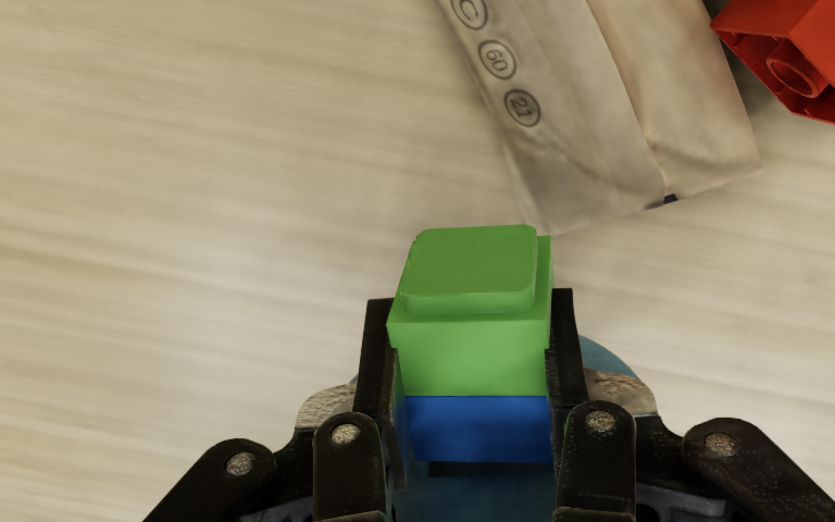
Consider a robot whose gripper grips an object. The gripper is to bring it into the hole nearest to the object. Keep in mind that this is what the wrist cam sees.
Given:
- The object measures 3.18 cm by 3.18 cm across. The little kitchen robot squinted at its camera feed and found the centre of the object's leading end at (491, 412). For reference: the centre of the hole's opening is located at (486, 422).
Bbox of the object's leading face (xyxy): [414, 367, 561, 463]
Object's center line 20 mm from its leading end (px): (482, 345)
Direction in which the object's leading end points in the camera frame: [0.15, 0.84, 0.52]
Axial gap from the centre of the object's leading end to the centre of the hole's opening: 4.9 mm
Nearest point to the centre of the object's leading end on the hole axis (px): (484, 408)
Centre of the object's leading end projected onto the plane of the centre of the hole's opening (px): (493, 427)
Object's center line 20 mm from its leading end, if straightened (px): (483, 347)
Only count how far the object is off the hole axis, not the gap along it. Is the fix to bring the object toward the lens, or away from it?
Away from the lens, 1.6 mm.
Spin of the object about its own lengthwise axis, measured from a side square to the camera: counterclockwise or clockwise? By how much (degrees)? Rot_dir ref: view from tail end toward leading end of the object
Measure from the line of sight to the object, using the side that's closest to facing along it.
10° clockwise
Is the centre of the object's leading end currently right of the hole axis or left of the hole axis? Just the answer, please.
Right
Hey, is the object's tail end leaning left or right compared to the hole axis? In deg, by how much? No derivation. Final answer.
1° left
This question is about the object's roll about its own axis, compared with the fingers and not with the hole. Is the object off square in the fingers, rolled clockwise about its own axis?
Yes
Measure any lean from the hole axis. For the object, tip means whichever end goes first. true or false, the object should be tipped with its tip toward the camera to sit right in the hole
false
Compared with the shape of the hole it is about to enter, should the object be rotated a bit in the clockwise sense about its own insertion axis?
No
